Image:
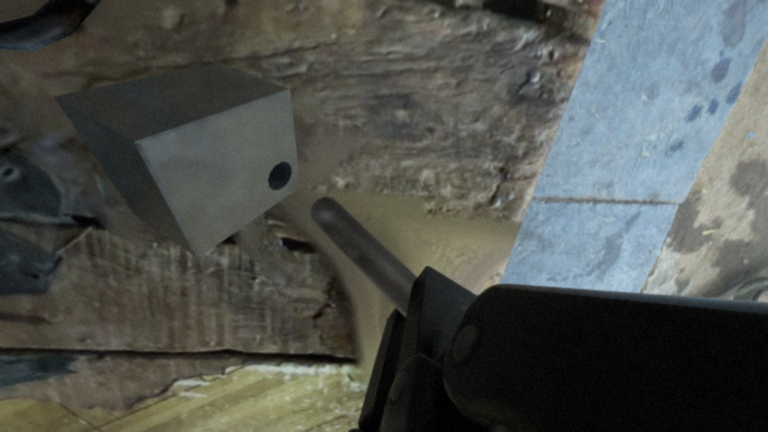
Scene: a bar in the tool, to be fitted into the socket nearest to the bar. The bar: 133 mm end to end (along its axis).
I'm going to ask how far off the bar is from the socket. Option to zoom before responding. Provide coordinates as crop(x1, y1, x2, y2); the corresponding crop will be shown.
crop(190, 80, 420, 310)
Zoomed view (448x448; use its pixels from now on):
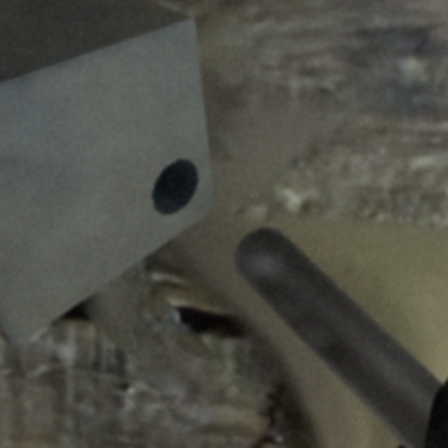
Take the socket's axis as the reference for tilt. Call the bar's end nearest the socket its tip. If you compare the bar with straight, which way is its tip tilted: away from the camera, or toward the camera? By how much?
Away from the camera, 6 degrees
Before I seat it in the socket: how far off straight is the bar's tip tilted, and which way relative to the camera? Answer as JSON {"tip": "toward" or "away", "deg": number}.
{"tip": "away", "deg": 6}
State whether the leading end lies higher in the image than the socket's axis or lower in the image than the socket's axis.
lower
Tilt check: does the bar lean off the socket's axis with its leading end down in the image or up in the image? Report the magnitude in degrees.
up, 14°
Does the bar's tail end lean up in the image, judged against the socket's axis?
no
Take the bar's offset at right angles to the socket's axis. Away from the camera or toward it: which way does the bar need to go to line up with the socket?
away
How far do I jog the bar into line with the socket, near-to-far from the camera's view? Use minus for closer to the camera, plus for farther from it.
+6.5 mm
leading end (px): [248, 243]
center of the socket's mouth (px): [176, 187]
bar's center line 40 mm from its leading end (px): [388, 375]
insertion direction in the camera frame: [-0.86, -0.42, 0.29]
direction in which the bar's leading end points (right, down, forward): [-0.70, -0.59, 0.39]
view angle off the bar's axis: 56°
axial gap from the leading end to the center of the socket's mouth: 27.1 mm
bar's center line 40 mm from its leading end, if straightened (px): [422, 332]
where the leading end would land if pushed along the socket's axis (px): [150, 192]
